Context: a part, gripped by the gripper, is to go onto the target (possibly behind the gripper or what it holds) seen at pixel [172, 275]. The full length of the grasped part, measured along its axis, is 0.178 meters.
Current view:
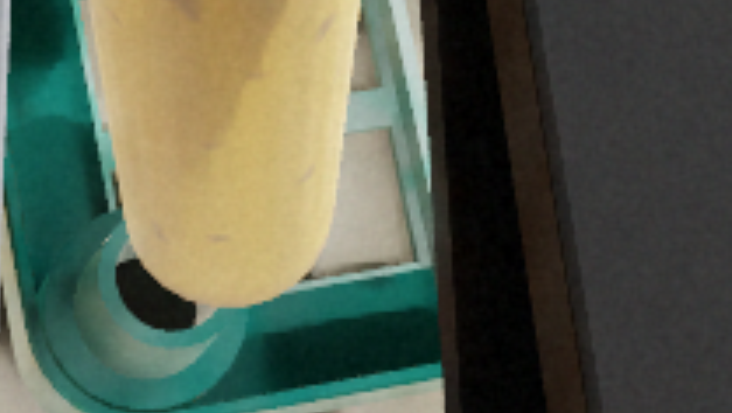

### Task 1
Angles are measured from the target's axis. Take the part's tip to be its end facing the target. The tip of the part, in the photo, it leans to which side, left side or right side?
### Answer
right
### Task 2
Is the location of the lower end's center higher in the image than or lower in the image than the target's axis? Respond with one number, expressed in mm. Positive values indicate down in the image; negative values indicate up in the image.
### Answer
-0.7
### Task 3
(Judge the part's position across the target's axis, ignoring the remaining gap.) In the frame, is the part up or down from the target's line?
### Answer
It's up from the line in the frame.
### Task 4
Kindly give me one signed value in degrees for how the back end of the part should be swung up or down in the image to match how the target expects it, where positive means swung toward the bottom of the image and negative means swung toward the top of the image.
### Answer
+3°
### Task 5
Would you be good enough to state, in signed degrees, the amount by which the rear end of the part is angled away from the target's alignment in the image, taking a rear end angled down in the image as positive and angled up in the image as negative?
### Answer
-3°
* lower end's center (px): (228, 204)
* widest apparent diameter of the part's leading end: 210 px
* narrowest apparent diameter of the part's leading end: 203 px
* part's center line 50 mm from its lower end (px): (226, 52)
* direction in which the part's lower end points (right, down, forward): [-0.04, 0.32, 0.95]
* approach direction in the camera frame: [-0.19, 0.27, 0.94]
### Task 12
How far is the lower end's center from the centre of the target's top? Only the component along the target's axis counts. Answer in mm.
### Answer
Can't tell exactly from nearly end-on: probably 30 to 62 mm. A look from the side would help.
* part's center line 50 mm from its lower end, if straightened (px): (324, 85)
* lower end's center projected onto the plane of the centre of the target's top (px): (177, 268)
